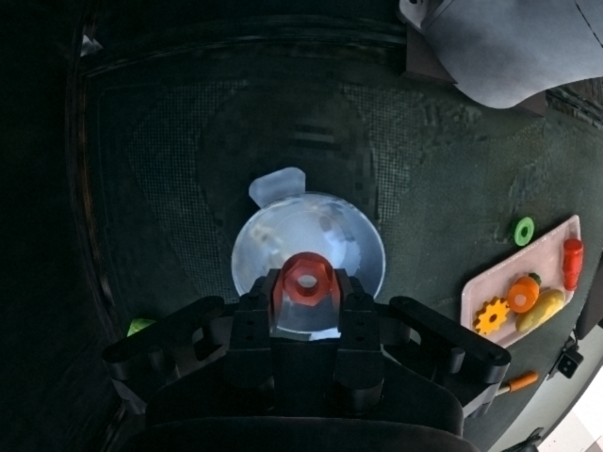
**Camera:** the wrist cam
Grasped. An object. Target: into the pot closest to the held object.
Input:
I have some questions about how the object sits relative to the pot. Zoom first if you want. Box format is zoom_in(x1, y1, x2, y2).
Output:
zoom_in(150, 40, 480, 370)
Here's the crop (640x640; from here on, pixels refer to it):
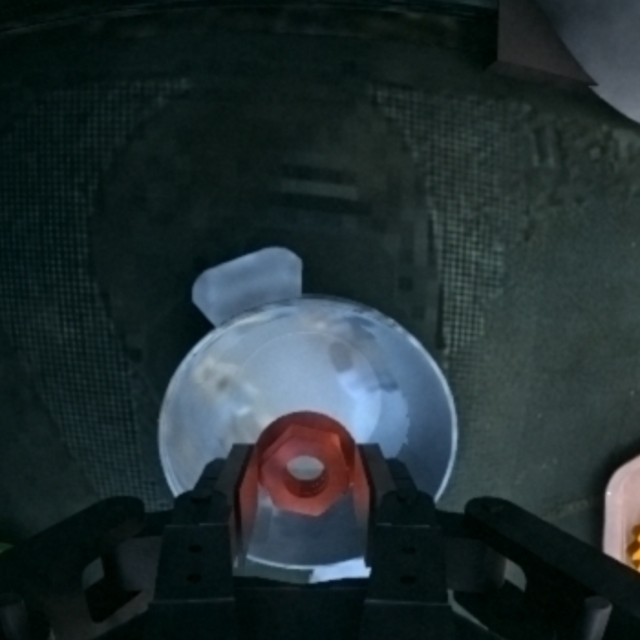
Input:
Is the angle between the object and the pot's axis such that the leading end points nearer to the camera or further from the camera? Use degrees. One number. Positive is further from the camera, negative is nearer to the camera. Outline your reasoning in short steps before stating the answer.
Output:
Leading end at (305, 461)
10 mm back along its center line: (305, 473)
If it were straight, that would be at (306, 476)
The difference has a component of 3.0 px nearer to the camera
At about 2.93 px/mm, that's 3.0 / 2.93 = 1.0 mm
Its rear end leans asin(1.0 / 10) = 6° that way, so its leading end points further from the camera
Final answer: +6
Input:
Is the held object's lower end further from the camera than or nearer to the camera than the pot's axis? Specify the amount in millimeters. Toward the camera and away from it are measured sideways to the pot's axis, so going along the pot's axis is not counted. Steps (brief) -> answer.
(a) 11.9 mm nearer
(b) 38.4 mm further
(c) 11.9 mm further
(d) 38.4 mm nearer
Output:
Leading end at (305, 461), pot at (308, 451)
Gap along the axis ≈ 31.0 mm
Pushed straight in, it lands at (304, 422)
Its miss has a component of 28.9 px nearer to the camera
Scale that way ≈ 2.43 px/mm
Offset = 28.9 / 2.43 = 11.9 mm
Final answer: a
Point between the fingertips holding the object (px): (305, 481)
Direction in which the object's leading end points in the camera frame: [0.03, -0.18, 0.98]
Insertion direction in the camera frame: [0.01, -0.28, 0.96]
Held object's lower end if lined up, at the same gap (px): (309, 493)
